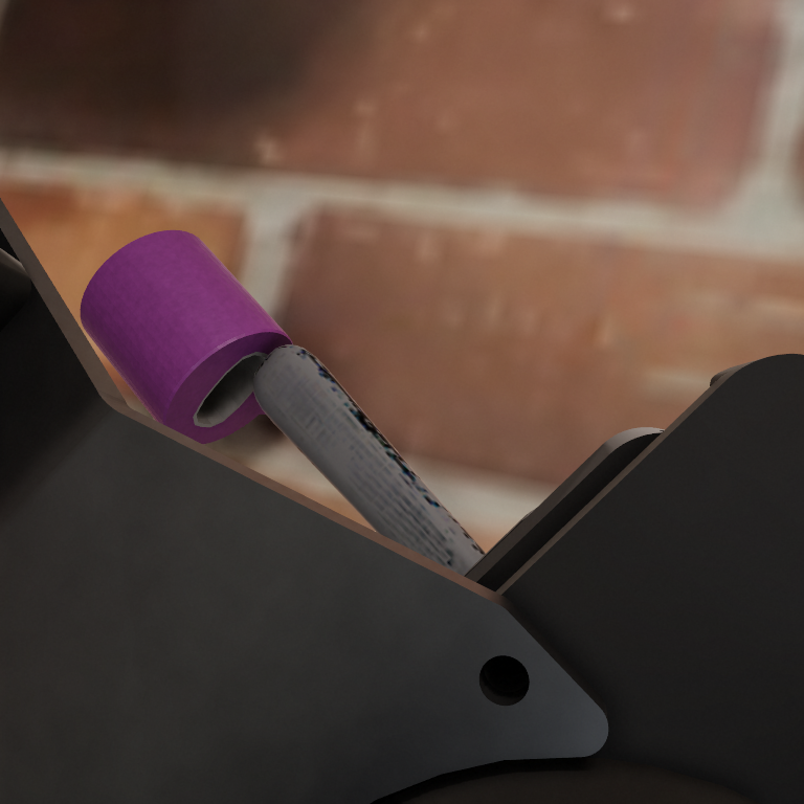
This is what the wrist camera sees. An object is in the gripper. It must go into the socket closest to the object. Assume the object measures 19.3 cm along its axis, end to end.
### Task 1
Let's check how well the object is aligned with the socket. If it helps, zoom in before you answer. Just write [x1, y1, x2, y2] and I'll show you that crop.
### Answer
[110, 210, 450, 550]
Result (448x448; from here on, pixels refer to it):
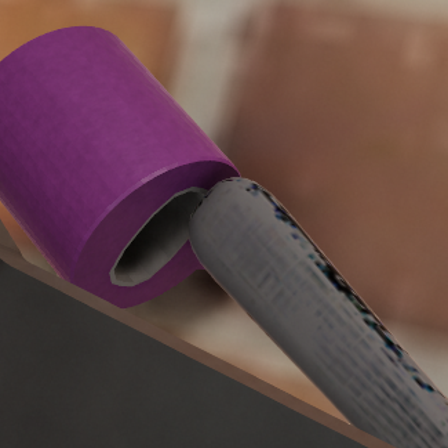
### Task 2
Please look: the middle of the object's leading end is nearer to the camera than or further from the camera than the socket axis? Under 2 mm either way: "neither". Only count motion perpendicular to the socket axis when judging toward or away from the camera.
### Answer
nearer
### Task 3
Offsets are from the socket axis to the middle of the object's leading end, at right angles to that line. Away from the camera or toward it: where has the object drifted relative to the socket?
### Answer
Toward it
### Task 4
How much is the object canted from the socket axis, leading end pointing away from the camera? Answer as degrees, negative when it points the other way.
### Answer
0.5
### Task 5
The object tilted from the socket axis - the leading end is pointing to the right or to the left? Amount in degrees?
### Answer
0.4° left
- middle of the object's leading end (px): x=210, y=199
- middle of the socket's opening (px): x=161, y=237
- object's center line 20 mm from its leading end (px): x=288, y=287
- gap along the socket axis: 2 mm
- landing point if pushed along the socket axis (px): x=203, y=191
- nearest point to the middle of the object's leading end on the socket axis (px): x=168, y=245
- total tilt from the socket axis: 0.6°
